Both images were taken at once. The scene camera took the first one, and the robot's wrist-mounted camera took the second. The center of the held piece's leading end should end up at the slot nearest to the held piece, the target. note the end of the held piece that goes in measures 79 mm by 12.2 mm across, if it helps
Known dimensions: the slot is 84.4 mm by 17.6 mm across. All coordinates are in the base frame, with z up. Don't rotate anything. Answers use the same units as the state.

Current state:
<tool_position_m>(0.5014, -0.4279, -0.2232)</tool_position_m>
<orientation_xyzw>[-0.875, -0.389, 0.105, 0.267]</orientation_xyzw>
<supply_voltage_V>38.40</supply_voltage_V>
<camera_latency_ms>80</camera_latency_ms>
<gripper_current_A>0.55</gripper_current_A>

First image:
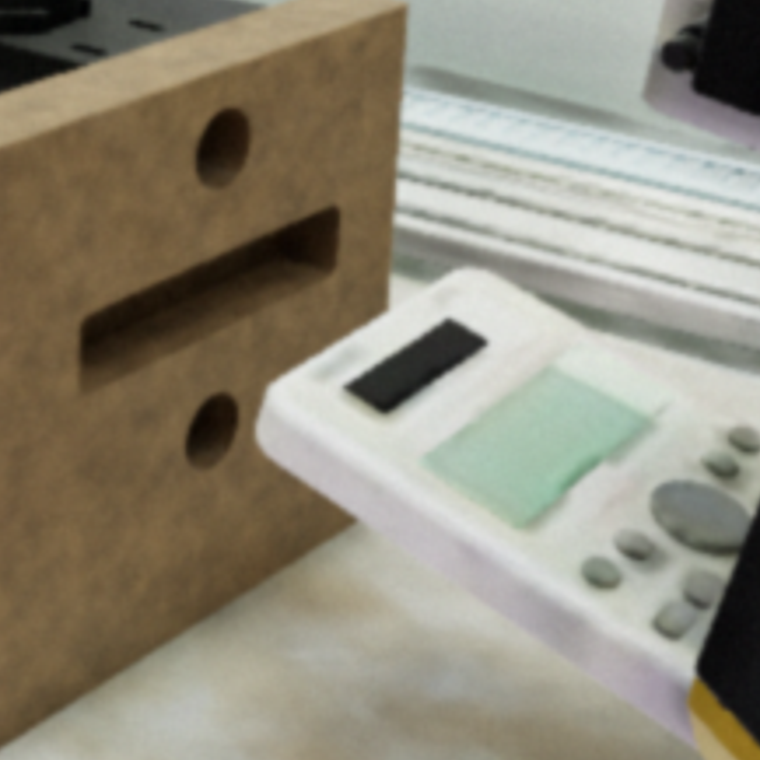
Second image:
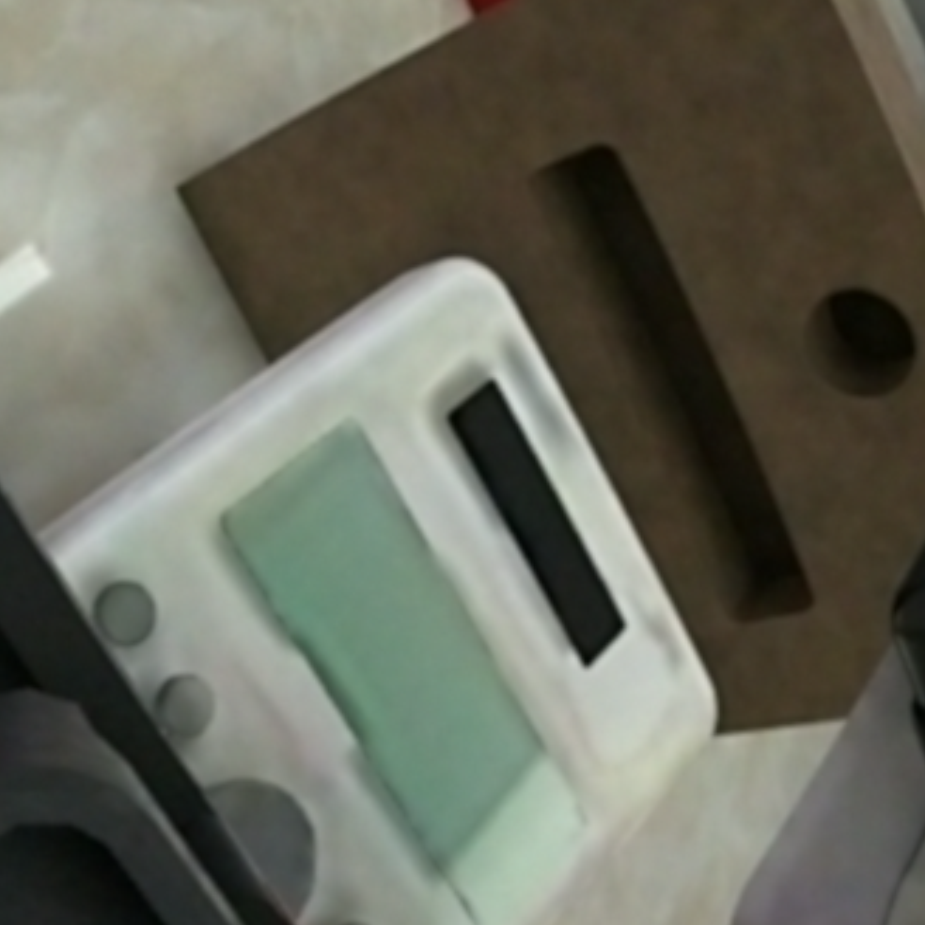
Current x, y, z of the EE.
(0.5014, -0.4279, -0.2232)
